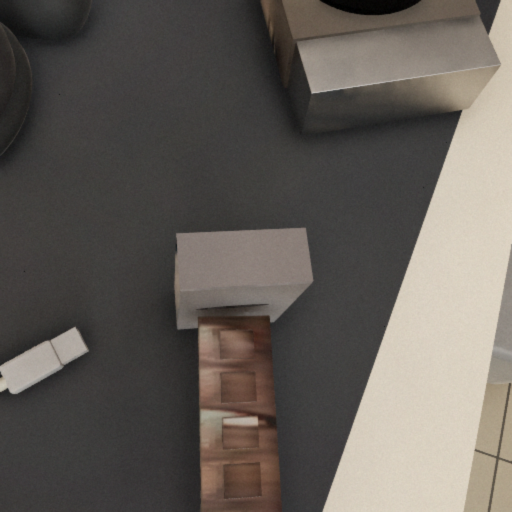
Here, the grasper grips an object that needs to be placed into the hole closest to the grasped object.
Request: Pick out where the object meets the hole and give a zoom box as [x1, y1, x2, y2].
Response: [60, 202, 370, 512]
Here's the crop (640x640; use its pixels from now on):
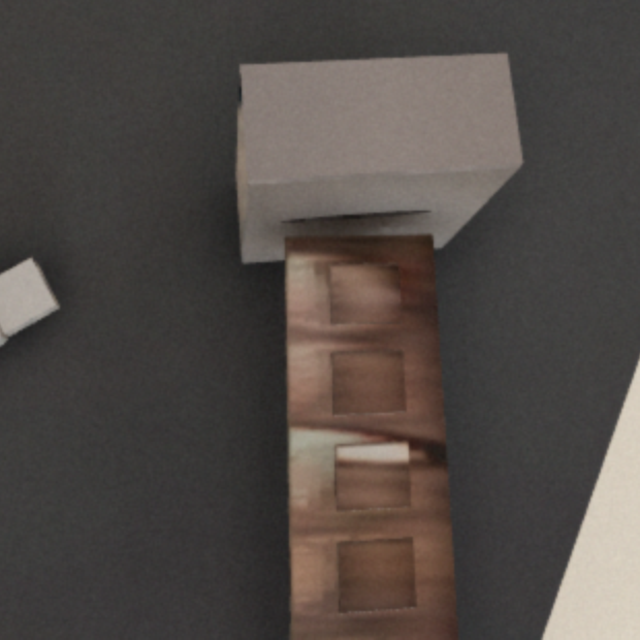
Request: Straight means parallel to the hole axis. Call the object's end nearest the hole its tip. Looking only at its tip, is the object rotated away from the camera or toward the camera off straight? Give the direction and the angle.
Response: Away from the camera, 2.1°
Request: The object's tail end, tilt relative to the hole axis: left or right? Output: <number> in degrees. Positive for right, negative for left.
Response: -3.1
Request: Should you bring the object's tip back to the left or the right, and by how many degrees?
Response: The left, 3.1°
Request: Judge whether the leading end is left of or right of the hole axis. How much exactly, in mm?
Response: 0.0 mm
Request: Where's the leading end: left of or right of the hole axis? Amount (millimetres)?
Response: 0.0 mm
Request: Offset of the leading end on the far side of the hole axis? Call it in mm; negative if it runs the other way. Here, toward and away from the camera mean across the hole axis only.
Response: -0.3
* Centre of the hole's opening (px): [357, 216]
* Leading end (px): [359, 235]
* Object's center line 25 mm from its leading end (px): [364, 371]
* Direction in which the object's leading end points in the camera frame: [-0.05, -0.94, 0.33]
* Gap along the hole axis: 3.8 mm
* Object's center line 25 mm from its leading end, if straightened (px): [372, 371]
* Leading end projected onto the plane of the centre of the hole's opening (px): [357, 216]
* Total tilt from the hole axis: 3.7°
